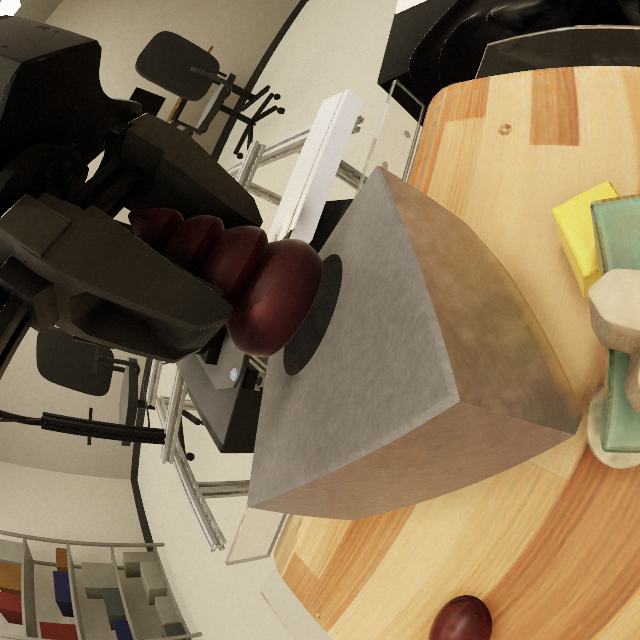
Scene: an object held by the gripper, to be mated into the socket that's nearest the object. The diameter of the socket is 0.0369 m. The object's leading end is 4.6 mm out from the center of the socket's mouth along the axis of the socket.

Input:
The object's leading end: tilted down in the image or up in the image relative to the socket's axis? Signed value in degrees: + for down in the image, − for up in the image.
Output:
7.9

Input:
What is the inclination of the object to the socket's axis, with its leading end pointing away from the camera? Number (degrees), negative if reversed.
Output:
4.8

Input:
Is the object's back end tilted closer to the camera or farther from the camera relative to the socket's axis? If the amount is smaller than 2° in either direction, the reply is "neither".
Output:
closer
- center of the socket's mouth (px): (309, 313)
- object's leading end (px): (294, 308)
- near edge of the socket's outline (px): (330, 321)
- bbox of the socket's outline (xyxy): [283, 254, 342, 375]
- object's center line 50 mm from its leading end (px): (136, 218)
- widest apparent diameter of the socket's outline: 130 px
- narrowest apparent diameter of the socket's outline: 37 px
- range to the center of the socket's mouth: 8.9 cm
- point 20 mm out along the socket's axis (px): (243, 287)
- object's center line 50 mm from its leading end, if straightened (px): (129, 243)
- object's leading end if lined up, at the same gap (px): (294, 307)
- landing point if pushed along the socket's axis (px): (309, 314)
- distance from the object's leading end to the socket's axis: 0.5 mm
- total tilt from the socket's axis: 9.2°
